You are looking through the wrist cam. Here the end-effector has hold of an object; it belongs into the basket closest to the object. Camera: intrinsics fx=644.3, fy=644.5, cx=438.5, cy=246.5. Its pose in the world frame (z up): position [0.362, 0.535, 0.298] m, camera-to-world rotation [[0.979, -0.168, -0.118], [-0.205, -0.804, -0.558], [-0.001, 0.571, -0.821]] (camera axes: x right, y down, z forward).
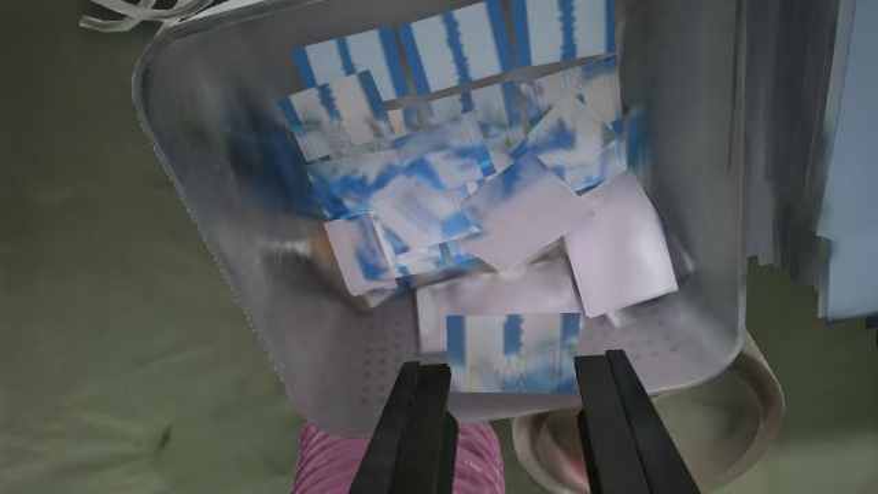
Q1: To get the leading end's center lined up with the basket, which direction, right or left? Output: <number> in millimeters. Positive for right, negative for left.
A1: -5.8
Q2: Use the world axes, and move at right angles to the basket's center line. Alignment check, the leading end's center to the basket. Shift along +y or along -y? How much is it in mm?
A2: +y, 18.1 mm
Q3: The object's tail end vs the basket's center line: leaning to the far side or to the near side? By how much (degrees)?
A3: Near side, 10°
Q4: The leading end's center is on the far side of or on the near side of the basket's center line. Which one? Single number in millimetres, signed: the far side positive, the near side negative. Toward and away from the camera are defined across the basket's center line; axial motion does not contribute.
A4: 17.7
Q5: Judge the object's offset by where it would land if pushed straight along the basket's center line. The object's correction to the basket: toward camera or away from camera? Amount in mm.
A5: Toward camera, 17.7 mm.
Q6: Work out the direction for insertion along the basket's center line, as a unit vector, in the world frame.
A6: [0.00, 0.00, -1.00]
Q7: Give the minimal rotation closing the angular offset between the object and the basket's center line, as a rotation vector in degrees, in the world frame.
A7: [10, -1, 0]
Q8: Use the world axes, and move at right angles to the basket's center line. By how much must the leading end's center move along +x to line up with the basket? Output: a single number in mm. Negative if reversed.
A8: -4.4
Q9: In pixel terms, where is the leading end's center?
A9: (511, 348)
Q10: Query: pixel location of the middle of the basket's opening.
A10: (476, 242)
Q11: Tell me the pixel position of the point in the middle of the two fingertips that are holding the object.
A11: (514, 394)
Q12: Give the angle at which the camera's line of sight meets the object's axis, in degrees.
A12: 34°
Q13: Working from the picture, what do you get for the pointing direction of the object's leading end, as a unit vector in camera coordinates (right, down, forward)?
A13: [0.02, -0.43, 0.90]
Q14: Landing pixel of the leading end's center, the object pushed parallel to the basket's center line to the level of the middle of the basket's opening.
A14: (504, 294)
